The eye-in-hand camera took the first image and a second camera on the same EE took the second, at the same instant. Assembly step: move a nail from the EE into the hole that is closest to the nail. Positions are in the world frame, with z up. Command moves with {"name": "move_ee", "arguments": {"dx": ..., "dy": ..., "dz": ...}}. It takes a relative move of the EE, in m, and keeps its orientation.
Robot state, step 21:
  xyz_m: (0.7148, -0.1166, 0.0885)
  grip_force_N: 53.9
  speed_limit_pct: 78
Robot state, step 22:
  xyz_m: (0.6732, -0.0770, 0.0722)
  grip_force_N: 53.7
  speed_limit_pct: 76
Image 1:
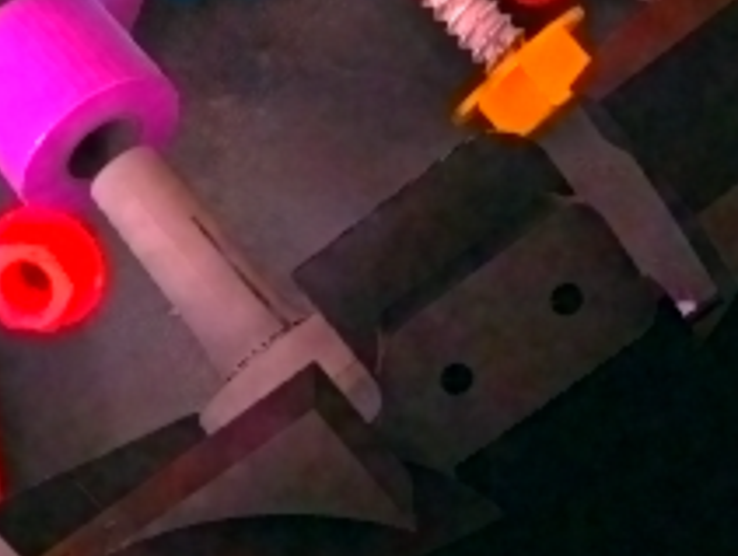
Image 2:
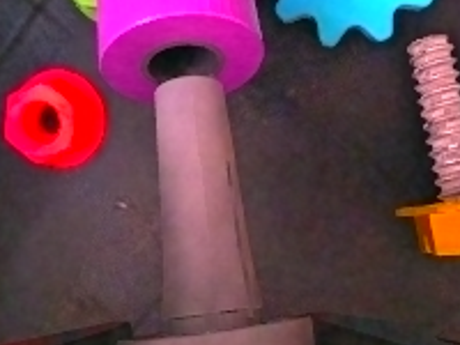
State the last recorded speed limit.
76%
